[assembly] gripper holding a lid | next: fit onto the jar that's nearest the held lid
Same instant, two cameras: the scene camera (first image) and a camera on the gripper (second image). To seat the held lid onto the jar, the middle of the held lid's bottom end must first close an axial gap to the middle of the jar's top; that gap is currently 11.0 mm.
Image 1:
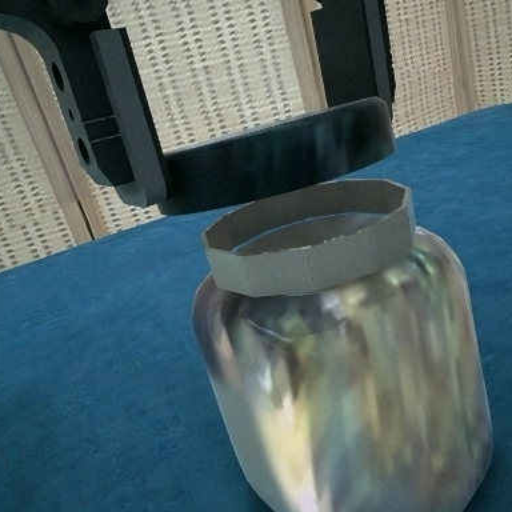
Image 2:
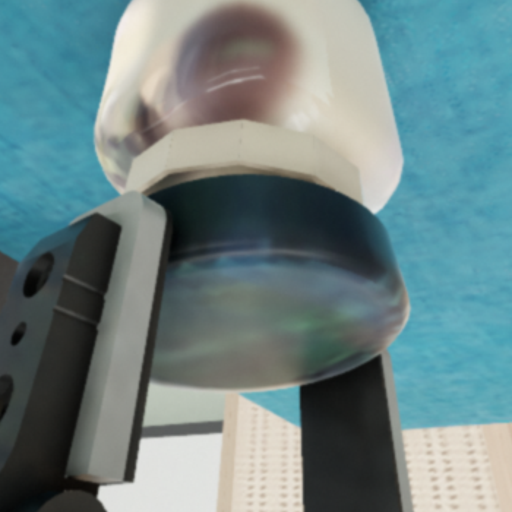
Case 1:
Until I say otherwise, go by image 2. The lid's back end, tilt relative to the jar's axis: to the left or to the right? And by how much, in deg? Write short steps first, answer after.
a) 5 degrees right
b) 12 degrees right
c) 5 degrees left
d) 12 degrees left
Leading end at [238, 272]
10 mm back along its center line: [239, 317]
If it were straight, that would be at [235, 318]
The difference has a component of 4.4 px to the right
At about 4.86 px/mm, that's 4.4 / 4.86 = 0.9 mm
Its back end leans asin(0.9 / 10) = 5° that way, so its leading end points to the left
=> a

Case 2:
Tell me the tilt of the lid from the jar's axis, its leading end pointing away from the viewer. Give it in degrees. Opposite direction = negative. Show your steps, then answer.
If it were straight, the lid would be seen about 64° from end-on
It's seen about 61° from end-on
Its back end leans 64 - 61 = 3° toward the viewer, so its leading end points away from the viewer
=> 3

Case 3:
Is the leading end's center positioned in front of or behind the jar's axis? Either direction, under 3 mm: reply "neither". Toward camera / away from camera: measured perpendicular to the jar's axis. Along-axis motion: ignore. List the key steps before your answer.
Image 2: leading end at [238, 272], jar at [243, 239]
Image 1: leading end at [276, 178], jar at [303, 211]
Let g be the gap along the axis, d the offset away from image 2's camera, and s the offset to the right in image 2
s ≈ -0.5 mm
In image 2 it looks 7.0 mm out along the axis: 0.87 g + 0.5 d = 7.0
In image 1 it looks -5.3 mm across the axis (right is positive): 0.99 d + 0.12 s = -5.3
Solving: g = 11.1 mm, d = -5.3 mm
=> in front
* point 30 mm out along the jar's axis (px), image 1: [279, 104]
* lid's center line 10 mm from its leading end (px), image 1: [266, 143]
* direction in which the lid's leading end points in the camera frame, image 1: [0.26, 0.92, 0.28]
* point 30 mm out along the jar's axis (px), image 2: [233, 374]
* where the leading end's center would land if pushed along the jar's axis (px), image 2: [242, 228]
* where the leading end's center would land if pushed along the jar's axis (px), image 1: [285, 215]

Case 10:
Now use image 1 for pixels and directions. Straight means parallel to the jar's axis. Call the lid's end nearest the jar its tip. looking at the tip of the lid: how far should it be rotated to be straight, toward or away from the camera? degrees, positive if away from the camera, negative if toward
+5°

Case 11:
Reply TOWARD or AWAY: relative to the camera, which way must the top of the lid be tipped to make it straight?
TOWARD

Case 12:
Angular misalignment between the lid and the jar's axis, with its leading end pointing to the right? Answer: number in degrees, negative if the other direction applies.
2

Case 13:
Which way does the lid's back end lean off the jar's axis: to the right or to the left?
left

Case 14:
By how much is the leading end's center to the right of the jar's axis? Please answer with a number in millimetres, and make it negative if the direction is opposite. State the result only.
-5.3

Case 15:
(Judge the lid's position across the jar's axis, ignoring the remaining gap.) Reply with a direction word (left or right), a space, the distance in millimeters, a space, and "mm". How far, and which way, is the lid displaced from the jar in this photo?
left 5.3 mm
